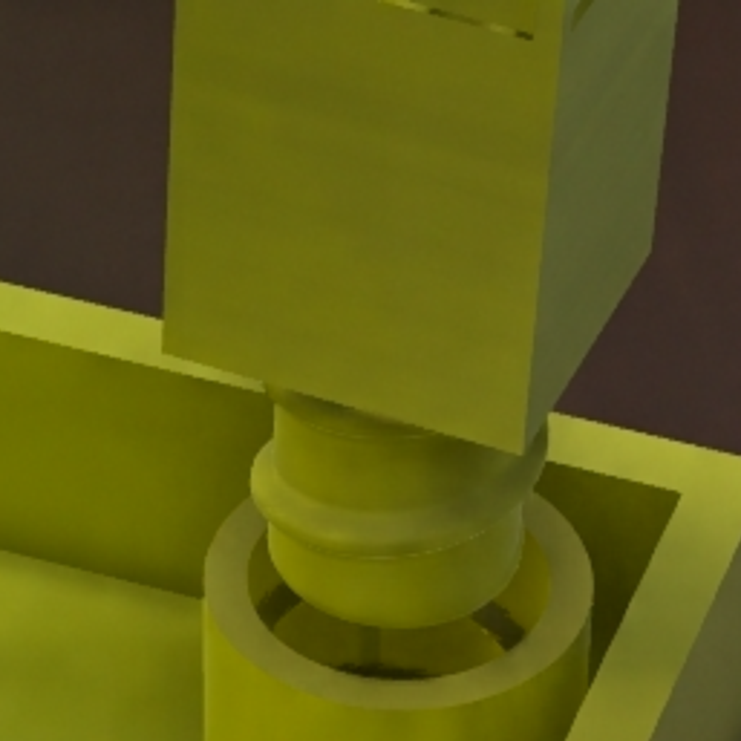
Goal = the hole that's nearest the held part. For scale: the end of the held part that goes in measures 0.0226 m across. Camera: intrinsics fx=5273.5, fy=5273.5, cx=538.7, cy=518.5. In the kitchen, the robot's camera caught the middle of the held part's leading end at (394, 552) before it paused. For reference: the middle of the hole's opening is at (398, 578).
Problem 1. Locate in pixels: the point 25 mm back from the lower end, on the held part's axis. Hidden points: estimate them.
(413, 304)
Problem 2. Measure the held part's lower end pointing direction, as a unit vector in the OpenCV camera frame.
[-0.08, 0.78, 0.62]
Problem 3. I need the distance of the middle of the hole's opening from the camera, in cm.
43.2 cm
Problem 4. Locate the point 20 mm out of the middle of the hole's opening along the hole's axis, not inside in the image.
(404, 389)
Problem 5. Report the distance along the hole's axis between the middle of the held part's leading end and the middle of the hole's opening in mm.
3.0 mm
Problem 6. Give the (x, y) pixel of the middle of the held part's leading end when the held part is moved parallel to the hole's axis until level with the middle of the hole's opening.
(393, 580)
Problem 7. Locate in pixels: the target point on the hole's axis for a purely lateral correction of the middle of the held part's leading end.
(399, 550)
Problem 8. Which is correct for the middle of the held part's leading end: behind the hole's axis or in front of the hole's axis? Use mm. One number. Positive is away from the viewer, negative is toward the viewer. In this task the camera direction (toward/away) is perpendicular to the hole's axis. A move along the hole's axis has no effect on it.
-0.3
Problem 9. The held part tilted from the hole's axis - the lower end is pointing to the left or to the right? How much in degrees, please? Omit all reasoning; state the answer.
2° left
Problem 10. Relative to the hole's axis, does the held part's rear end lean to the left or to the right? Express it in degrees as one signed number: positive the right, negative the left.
+2
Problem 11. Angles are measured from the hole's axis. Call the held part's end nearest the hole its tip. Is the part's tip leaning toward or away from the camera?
It's leaning toward the camera.
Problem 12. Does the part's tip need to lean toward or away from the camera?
It needs to lean away from the camera.
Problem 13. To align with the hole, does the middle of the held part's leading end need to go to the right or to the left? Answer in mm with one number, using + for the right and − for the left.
+0.4
